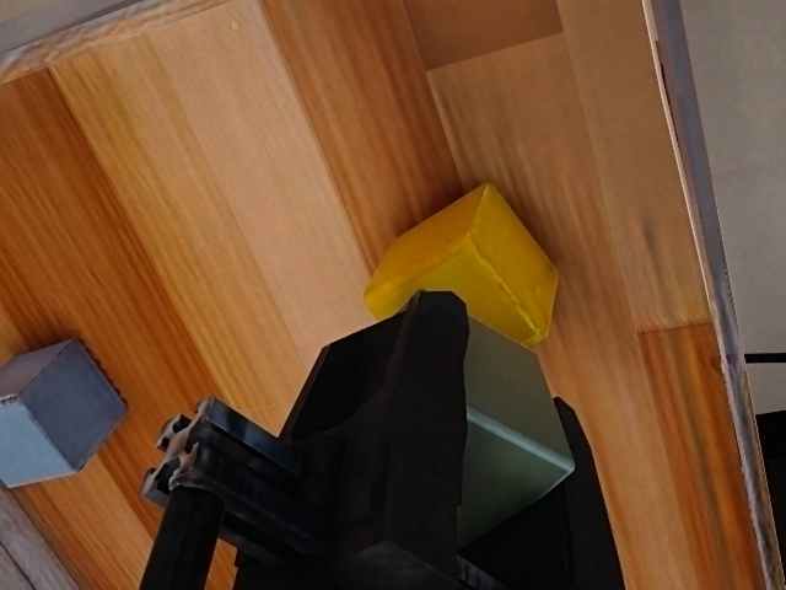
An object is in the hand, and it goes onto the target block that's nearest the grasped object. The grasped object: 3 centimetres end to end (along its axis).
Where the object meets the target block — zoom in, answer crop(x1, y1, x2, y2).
crop(300, 210, 630, 540)
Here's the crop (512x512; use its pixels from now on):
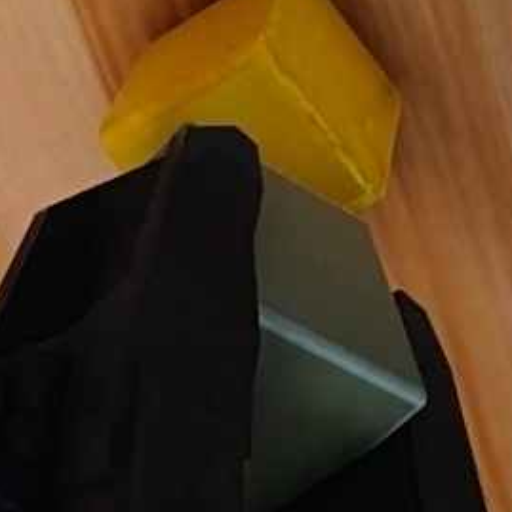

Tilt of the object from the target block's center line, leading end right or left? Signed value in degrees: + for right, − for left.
-19

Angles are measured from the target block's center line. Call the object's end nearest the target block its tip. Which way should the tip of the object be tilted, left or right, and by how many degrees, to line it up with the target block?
Right, 19 degrees

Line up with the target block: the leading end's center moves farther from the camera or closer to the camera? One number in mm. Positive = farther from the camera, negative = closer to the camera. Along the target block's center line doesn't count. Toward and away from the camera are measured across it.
0

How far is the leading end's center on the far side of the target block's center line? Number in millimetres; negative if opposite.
0

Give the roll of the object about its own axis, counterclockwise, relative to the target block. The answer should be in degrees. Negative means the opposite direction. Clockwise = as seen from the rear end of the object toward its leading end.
14

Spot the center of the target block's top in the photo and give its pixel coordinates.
x=235, y=172

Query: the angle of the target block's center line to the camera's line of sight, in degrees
35

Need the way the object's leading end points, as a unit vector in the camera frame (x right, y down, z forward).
[-0.07, -0.57, 0.82]

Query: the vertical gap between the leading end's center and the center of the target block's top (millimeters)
18

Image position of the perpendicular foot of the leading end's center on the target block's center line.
x=206, y=250

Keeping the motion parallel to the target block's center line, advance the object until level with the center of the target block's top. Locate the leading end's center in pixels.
x=235, y=169
